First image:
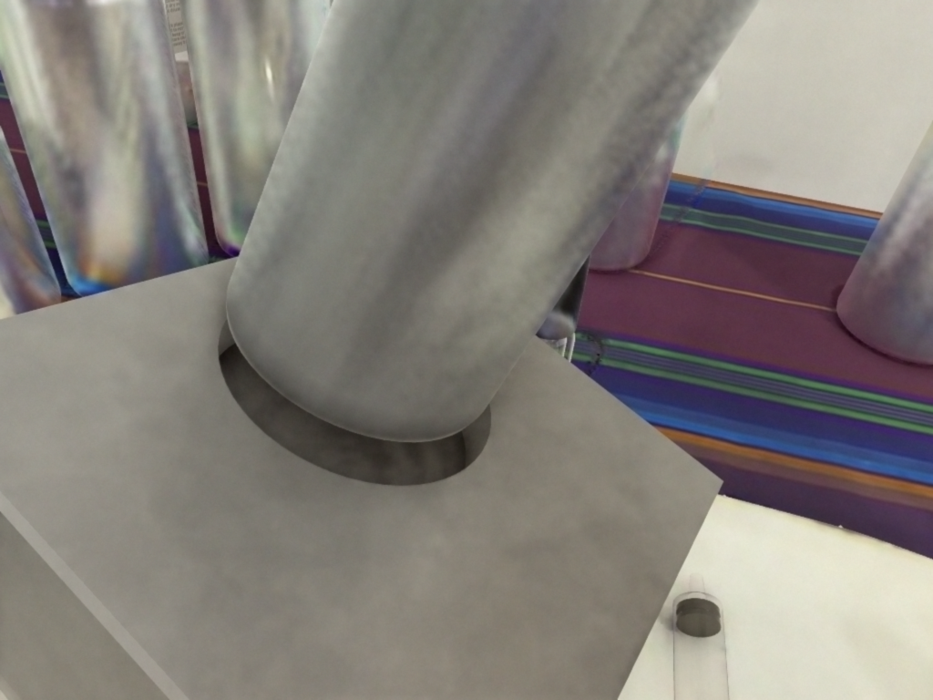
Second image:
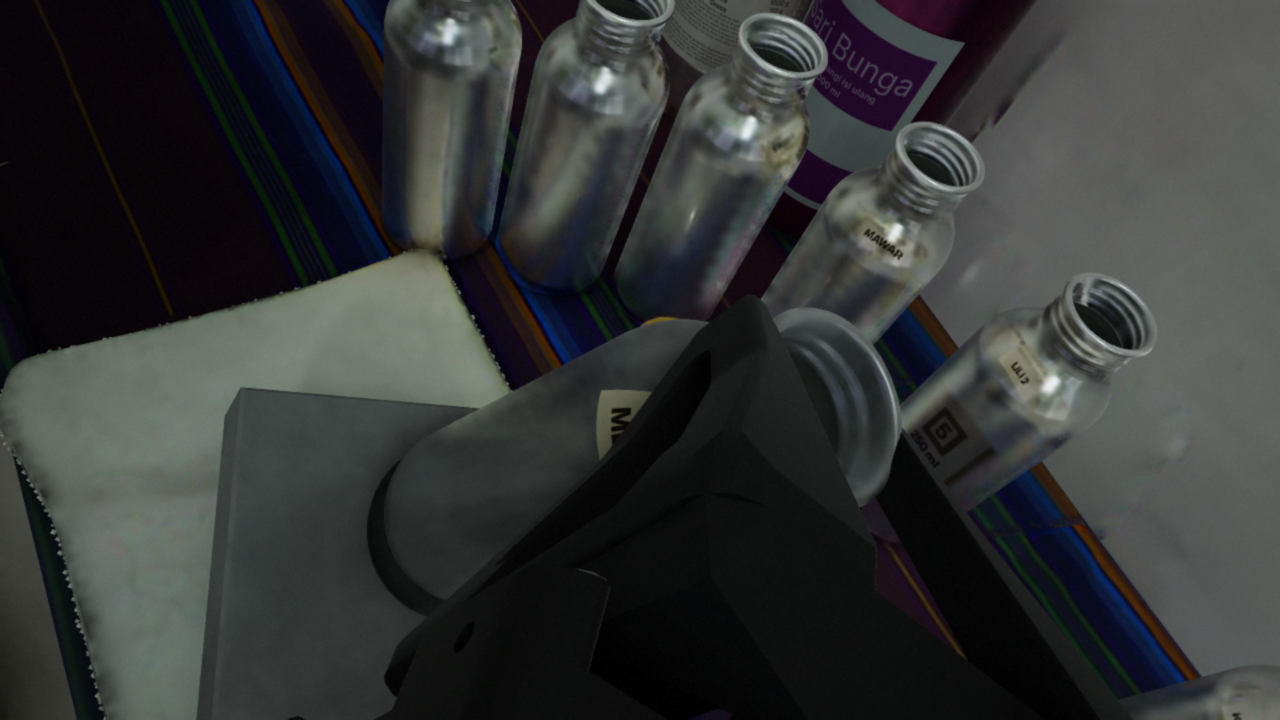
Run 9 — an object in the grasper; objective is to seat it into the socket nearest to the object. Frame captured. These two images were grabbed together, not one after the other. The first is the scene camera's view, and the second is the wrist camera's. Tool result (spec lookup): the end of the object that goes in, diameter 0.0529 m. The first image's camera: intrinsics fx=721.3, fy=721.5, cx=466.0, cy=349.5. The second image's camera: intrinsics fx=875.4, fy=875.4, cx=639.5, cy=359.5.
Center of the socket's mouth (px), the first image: (363, 372)
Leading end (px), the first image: (362, 342)
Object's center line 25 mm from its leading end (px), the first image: (417, 236)
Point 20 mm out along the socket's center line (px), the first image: (402, 291)
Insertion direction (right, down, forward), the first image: [-0.42, 0.73, 0.54]
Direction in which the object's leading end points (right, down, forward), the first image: [-0.45, 0.73, 0.51]
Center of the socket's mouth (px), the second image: (457, 528)
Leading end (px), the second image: (468, 513)
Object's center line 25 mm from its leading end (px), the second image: (503, 502)
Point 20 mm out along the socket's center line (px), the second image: (481, 519)
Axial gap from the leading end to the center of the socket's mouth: 3.6 mm
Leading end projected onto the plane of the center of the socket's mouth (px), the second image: (464, 515)
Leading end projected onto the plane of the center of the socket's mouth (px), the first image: (356, 356)
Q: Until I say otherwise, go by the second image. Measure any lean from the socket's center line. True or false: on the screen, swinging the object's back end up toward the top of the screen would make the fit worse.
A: False
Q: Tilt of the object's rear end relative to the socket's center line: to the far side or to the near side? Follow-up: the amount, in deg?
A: Far side, 2°
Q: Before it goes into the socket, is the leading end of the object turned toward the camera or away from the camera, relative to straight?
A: toward
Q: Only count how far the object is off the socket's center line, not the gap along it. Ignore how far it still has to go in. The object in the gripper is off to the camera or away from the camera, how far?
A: Away from the camera, 3.5 mm.
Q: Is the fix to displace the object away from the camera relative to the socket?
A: No
